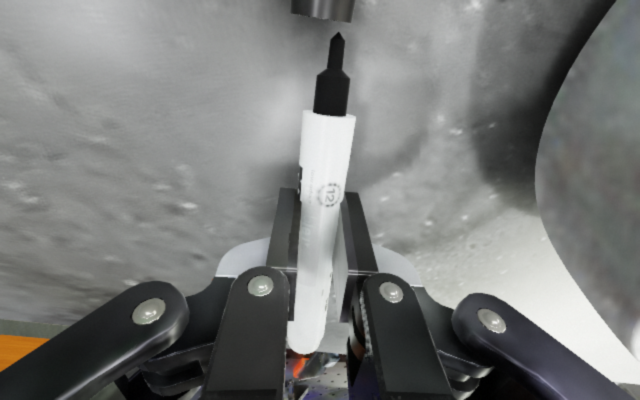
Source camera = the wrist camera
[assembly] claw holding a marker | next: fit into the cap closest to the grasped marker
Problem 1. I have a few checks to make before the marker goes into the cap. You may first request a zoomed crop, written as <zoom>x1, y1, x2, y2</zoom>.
<zoom>280, 0, 460, 180</zoom>
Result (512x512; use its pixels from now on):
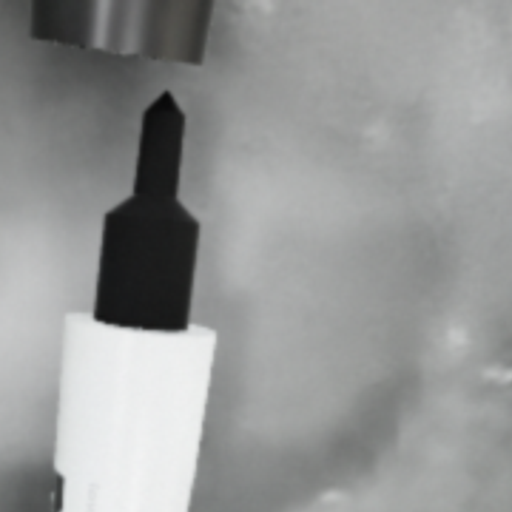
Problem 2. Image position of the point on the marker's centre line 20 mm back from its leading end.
[141, 314]
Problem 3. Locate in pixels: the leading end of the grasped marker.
[167, 89]
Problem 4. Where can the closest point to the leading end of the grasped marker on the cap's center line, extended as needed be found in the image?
[113, 81]
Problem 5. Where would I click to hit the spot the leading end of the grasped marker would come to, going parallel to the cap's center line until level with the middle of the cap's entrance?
[171, 61]
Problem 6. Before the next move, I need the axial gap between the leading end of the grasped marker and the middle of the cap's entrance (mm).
2.2
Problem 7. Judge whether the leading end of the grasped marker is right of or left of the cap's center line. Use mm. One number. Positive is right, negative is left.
+5.1
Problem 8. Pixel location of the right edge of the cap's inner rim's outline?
[174, 61]
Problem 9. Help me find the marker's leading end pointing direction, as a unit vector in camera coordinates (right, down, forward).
[0.10, -0.91, -0.41]
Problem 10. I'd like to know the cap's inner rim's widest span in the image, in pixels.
116
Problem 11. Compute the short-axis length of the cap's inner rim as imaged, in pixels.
1
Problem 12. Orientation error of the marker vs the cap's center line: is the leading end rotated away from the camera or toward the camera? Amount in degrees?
10 degrees away
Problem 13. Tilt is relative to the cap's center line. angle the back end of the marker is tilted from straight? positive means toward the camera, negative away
+10°
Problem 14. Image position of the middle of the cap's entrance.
[116, 52]
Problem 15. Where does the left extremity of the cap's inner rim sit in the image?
[58, 43]
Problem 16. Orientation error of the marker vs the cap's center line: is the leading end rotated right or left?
Left
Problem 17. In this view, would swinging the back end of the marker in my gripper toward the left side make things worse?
No
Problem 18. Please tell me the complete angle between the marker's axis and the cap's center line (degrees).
10
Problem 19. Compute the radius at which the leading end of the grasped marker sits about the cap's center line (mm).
5.1
